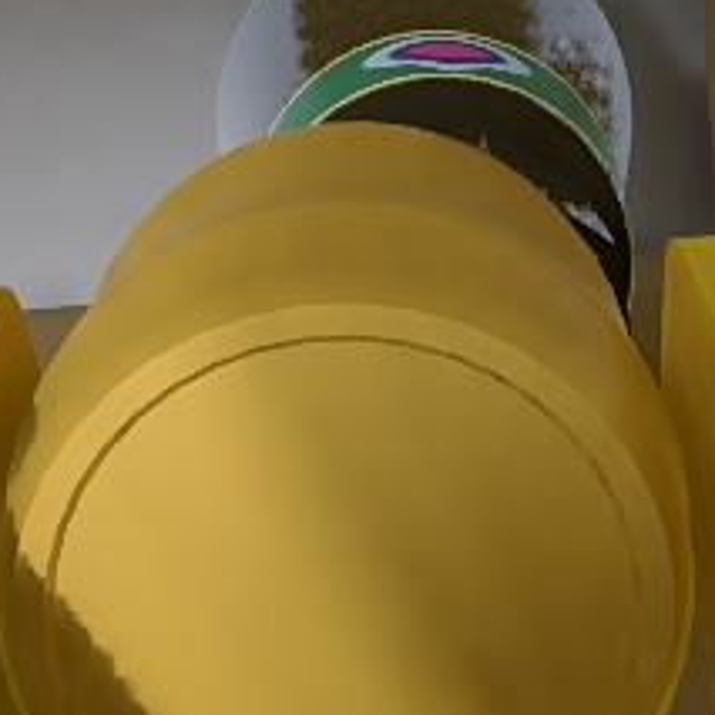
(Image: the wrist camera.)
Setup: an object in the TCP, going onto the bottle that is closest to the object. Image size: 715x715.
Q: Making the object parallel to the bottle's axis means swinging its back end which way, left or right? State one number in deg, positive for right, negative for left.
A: 0

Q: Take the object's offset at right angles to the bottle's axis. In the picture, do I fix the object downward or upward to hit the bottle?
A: Fix it downward in the picture.

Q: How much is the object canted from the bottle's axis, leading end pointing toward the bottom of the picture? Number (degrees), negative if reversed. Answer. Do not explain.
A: -3

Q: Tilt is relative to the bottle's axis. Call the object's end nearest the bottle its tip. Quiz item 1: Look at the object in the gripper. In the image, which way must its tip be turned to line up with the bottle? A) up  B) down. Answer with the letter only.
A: B
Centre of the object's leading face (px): [357, 387]
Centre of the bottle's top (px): [453, 349]
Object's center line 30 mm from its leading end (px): [348, 586]
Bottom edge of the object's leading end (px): [361, 636]
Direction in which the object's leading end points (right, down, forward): [-0.05, -0.25, 0.97]

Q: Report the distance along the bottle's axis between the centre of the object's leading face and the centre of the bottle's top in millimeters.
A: Unclear from nearly end-on: about 13 to 27 mm. A look from the side would help.
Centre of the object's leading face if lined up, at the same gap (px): [462, 425]
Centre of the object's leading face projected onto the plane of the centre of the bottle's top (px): [364, 316]
